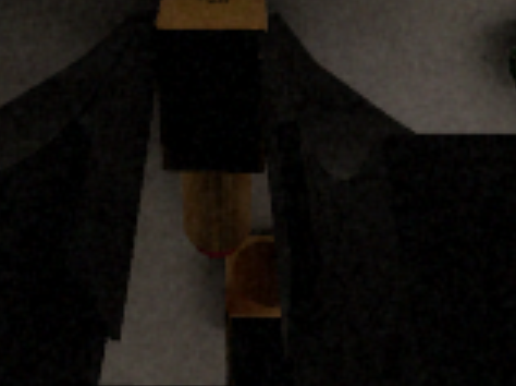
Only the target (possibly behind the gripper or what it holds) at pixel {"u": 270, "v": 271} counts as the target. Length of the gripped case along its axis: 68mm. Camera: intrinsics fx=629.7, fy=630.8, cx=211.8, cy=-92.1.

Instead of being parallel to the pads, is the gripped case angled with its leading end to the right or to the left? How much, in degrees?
0°

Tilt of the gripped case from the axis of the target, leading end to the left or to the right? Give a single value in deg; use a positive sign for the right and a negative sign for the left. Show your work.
Leading end at (217, 238)
50 mm back along its center line: (214, 71)
If it were straight, that would be at (212, 69)
The difference has a component of 1.8 px to the right
At about 4.41 px/mm, that's 1.8 / 4.41 = 0.4 mm
Its tail end leans asin(0.4 / 50) = 0° that way
Answer: 0

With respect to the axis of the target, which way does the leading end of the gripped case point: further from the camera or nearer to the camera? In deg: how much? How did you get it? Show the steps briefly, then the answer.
If it were straight, the gripped case would be seen about 43° from end-on
It's seen about 42° from end-on
Its tail end leans 43 - 42 = 1° nearer to the camera, so its leading end points further from the camera
Answer: further, 1°
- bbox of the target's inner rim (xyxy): [232, 240, 308, 306]
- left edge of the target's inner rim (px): (232, 271)
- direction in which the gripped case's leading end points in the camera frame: [0.02, 0.94, 0.35]
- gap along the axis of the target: 9.8 mm
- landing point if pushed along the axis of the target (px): (218, 267)
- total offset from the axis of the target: 13.4 mm
